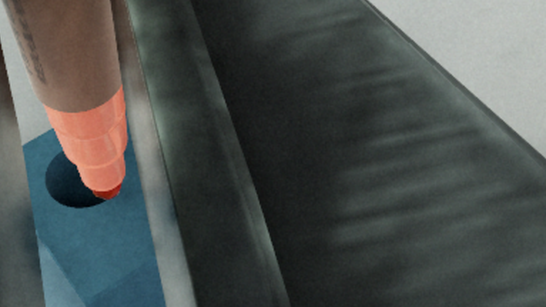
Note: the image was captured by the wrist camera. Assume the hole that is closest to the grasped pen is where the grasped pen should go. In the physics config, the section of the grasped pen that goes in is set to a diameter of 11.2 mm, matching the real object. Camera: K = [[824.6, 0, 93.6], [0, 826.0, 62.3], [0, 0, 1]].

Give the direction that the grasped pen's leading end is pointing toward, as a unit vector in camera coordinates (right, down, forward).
[0.15, 0.63, 0.76]

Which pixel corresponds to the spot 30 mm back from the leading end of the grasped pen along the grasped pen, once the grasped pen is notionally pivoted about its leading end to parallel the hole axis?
(72, 38)

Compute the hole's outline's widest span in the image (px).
81 px

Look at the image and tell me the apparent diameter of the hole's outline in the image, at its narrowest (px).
64 px

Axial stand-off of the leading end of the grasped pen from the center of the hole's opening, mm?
3 mm

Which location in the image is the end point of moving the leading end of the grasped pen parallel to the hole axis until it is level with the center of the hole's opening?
(113, 206)

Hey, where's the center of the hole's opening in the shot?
(84, 174)

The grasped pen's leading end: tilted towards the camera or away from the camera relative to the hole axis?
away

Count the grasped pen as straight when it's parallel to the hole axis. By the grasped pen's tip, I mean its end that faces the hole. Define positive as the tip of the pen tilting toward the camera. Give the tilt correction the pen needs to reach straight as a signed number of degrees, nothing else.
5.2

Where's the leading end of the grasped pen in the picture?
(109, 193)

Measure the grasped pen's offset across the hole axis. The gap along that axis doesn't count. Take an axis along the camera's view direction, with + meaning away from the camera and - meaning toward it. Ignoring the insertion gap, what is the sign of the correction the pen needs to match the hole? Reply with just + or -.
+

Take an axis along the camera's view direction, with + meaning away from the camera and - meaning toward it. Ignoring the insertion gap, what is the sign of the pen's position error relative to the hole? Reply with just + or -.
-

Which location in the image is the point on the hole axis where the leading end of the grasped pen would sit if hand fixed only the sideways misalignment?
(80, 161)

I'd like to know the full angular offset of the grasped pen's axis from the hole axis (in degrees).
5.2°
